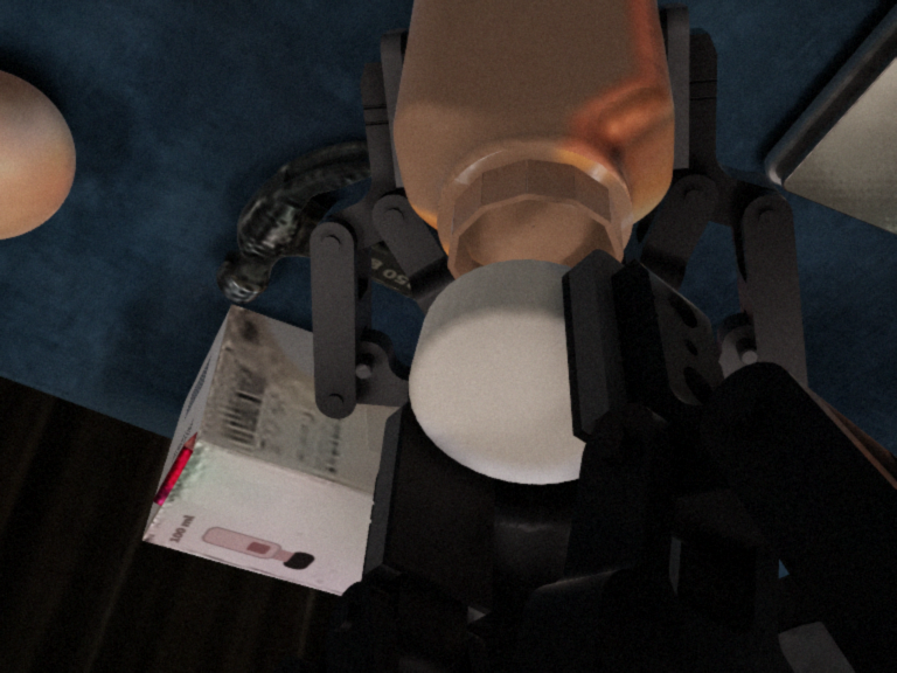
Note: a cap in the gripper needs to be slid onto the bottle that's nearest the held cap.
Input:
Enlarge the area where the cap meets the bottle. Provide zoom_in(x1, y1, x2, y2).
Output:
zoom_in(380, 100, 760, 480)
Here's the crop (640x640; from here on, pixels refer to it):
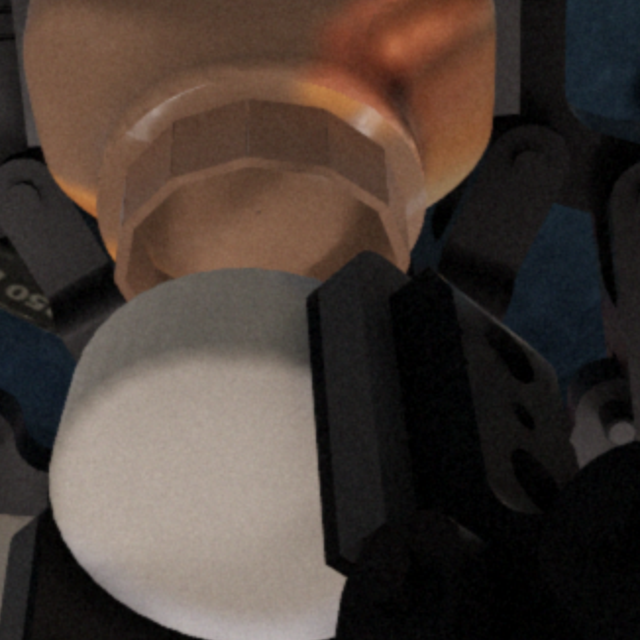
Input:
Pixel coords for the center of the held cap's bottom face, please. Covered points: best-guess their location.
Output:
(254, 421)
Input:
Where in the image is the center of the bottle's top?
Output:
(260, 271)
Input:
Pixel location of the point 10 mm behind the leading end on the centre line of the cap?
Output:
(247, 481)
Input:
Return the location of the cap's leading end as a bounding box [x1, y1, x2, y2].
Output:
[70, 265, 445, 555]
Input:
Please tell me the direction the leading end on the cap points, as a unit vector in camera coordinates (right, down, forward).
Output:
[0.15, -0.61, 0.77]
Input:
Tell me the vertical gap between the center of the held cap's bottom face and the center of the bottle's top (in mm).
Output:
24.1
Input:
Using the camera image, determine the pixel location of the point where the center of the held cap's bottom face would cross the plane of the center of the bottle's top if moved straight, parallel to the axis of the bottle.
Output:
(255, 267)
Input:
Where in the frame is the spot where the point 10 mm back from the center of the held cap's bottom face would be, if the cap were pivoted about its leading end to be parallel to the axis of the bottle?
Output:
(254, 493)
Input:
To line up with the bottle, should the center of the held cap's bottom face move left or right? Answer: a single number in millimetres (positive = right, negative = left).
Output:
+0.5
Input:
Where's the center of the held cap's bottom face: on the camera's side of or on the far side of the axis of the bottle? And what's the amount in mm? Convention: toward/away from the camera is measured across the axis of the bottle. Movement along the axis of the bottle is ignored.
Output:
0.5 mm to the camera's side
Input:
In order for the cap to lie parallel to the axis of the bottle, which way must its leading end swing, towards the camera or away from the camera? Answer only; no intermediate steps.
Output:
Towards
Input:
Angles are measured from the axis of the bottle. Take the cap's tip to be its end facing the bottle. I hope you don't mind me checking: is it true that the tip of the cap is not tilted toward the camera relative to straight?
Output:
Yes
